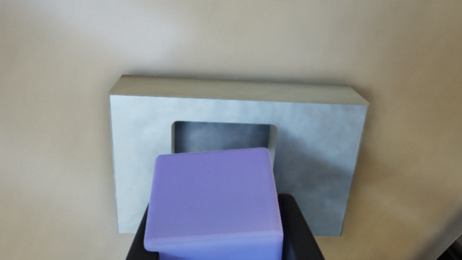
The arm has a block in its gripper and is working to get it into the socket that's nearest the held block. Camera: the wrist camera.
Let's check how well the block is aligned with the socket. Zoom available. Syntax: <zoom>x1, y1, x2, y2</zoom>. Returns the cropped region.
<zoom>140, 50, 350, 260</zoom>
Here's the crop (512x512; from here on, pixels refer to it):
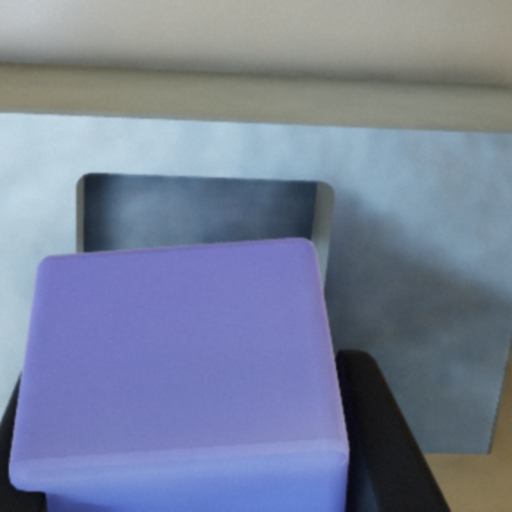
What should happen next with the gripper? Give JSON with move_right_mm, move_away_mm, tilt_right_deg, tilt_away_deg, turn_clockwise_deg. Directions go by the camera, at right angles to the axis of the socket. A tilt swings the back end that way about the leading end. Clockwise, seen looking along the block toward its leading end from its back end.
{"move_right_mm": 1.8, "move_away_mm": 0.6, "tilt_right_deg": 1, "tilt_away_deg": -20, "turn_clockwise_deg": 8}
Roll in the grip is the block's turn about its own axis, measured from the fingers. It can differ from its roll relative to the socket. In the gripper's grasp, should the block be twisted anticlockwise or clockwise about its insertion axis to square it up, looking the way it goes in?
Clockwise
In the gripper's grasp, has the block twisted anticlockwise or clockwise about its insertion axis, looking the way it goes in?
Anticlockwise
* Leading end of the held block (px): [186, 332]
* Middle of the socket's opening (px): [200, 297]
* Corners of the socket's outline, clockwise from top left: [75, 172], [336, 181], [309, 408], [75, 404]
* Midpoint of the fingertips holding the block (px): [199, 370]
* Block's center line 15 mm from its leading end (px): [189, 449]
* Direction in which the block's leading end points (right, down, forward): [-0.04, -0.68, 0.73]
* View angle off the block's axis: 51°
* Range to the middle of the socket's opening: 11.4 cm
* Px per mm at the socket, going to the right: 8.2
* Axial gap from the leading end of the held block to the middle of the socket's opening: 8.7 mm
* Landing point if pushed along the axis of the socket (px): [185, 294]
